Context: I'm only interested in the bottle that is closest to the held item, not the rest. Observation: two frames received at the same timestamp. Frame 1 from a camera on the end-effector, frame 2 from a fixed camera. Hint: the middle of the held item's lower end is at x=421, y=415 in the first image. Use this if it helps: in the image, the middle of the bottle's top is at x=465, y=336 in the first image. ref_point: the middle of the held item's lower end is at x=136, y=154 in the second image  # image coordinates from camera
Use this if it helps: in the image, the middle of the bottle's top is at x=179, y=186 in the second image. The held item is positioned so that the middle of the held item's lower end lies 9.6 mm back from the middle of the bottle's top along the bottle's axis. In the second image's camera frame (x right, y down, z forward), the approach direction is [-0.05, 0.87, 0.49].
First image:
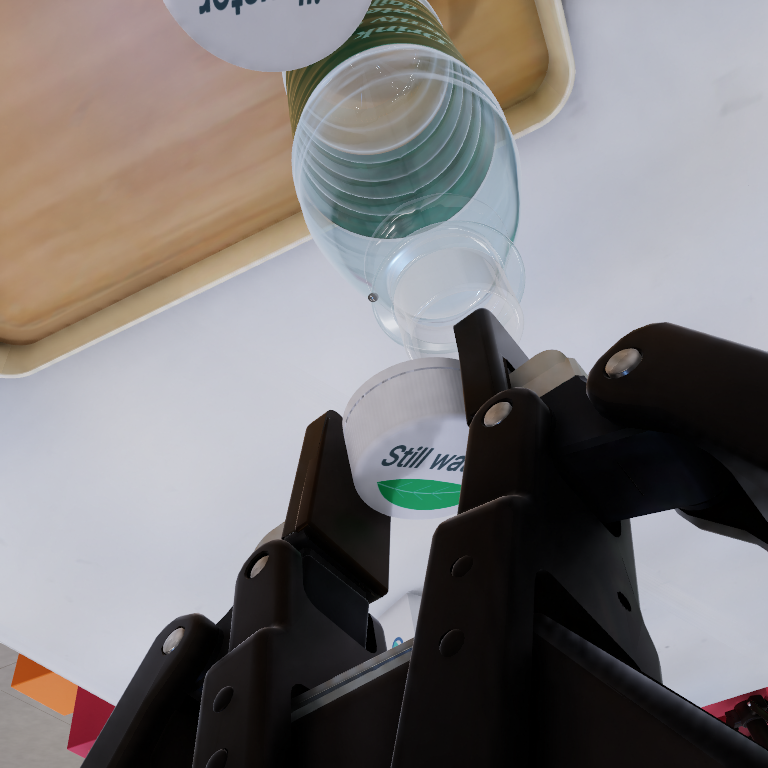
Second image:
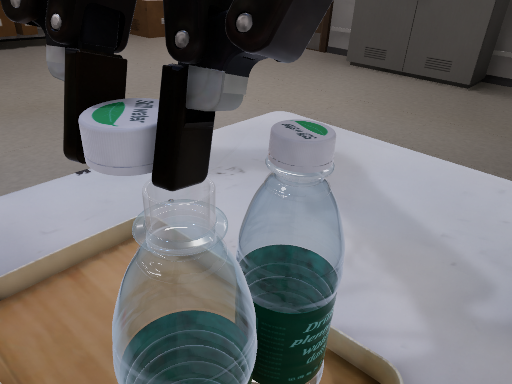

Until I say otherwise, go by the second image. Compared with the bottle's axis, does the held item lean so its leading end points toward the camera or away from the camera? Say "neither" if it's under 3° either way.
neither

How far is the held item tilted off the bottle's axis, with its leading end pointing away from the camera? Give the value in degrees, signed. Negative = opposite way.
1

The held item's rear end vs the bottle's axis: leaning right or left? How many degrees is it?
Left, 2°

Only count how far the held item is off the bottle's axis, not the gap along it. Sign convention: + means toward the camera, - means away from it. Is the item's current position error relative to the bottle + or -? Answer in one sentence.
The error is -.

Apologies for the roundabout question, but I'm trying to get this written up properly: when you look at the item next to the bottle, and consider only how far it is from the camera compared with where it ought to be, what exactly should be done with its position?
Move it closer to the camera

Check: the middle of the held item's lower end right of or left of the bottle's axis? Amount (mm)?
Left, 13.8 mm

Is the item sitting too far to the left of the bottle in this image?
Yes
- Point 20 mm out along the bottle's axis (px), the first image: x=489, y=402
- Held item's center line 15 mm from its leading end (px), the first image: x=436, y=472
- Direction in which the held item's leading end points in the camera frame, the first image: [-0.15, -0.69, 0.70]
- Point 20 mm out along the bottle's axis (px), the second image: x=176, y=132
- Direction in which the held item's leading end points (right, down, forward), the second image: [-0.01, 0.86, 0.51]
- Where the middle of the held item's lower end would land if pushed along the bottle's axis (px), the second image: x=138, y=178
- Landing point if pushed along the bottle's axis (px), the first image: x=413, y=384

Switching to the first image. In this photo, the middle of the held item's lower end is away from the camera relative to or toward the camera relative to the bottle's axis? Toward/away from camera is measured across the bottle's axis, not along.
Away

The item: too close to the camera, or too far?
Too far
